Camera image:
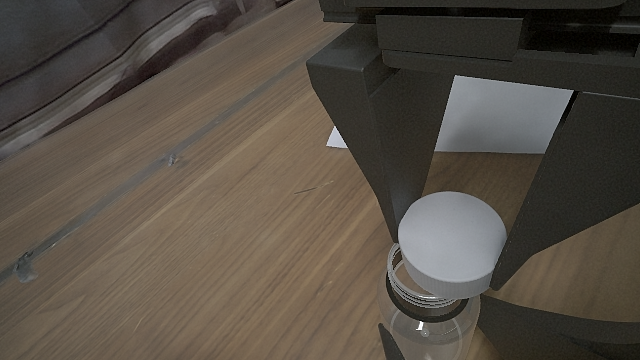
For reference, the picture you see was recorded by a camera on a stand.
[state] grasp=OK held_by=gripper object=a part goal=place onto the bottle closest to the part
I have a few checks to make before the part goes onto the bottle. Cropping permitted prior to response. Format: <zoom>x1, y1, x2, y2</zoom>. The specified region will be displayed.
<zoom>360, 100, 620, 360</zoom>
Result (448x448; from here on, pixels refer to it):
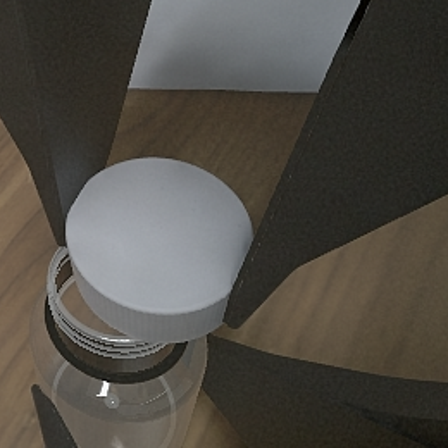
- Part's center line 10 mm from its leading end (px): (156, 248)
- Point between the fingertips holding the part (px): (144, 261)
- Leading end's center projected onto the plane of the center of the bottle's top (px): (154, 279)
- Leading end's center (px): (156, 268)
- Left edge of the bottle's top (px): (47, 268)
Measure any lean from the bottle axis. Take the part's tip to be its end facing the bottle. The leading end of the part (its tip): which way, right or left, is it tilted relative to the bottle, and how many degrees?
Right, 3°
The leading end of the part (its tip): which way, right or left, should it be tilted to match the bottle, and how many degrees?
Left, 3°
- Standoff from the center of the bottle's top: 5 mm
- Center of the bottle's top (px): (115, 278)
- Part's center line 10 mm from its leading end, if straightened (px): (159, 243)
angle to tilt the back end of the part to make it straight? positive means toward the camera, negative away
-8°
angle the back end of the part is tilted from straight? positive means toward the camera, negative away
+8°
